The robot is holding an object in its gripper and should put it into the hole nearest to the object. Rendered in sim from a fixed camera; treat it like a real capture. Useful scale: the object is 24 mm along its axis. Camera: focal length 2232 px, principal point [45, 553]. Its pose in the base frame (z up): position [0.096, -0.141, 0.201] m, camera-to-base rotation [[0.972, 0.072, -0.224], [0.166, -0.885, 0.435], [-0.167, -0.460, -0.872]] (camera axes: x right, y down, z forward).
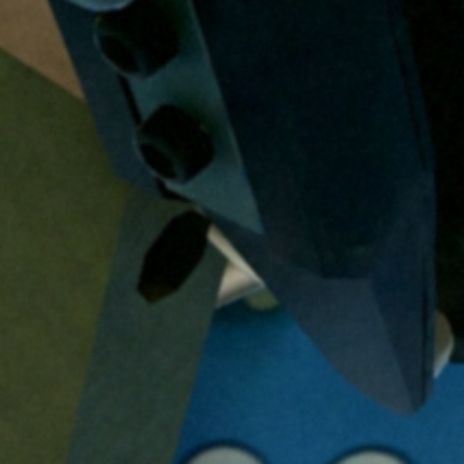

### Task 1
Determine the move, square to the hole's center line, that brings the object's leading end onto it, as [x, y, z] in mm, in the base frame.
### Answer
[-1.9, -2.9, -2.9]
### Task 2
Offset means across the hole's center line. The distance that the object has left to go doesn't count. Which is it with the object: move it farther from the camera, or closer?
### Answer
Move it farther from the camera, 1 mm.
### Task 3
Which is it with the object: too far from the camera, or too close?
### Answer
Too close to the camera, 1 mm.
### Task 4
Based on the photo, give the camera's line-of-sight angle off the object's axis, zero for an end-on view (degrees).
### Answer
65 degrees
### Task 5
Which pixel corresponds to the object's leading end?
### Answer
[220, 224]
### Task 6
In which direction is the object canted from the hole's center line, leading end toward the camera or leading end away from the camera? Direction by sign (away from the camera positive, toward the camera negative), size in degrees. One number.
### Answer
-1
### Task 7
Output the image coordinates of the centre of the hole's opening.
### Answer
[175, 255]
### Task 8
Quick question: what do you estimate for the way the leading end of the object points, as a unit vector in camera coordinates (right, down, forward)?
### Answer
[-0.73, -0.55, 0.41]
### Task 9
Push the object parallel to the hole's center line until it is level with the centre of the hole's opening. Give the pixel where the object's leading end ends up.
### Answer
[197, 209]
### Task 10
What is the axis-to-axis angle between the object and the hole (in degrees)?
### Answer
1 degree
